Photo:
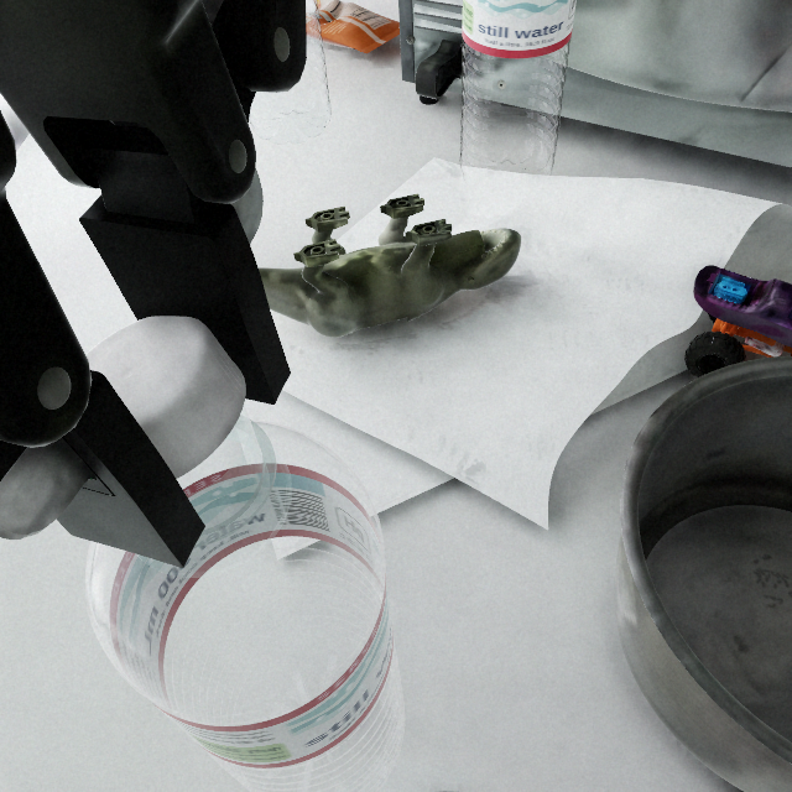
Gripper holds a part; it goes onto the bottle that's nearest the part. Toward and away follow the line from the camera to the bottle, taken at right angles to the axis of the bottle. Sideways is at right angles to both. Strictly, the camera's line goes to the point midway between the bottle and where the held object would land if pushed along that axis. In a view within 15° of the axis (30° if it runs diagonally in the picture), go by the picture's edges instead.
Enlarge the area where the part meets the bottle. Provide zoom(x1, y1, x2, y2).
zoom(10, 260, 310, 560)
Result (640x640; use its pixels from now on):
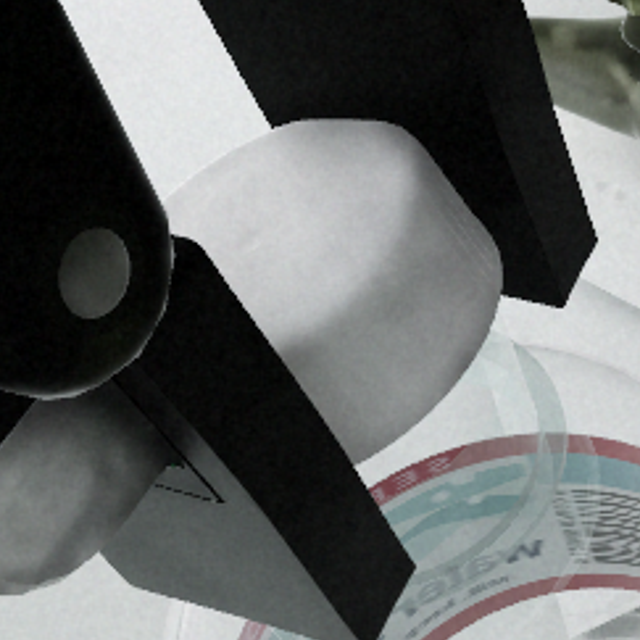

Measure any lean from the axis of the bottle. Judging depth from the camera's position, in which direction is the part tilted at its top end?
Away from the camera's position

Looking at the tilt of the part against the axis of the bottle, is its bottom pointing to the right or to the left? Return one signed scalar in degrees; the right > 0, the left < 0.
+11

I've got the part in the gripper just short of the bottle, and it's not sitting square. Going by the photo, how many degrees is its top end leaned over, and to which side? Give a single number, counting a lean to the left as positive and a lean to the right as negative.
11°

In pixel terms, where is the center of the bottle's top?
(395, 451)

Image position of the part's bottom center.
(336, 339)

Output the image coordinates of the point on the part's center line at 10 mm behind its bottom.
(258, 251)

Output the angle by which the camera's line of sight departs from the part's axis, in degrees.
55 degrees

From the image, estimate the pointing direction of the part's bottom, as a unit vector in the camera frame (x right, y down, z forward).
[0.33, 0.64, 0.69]

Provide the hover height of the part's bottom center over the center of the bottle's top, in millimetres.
15.5 mm

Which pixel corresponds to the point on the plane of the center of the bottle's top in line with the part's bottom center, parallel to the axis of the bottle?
(393, 450)
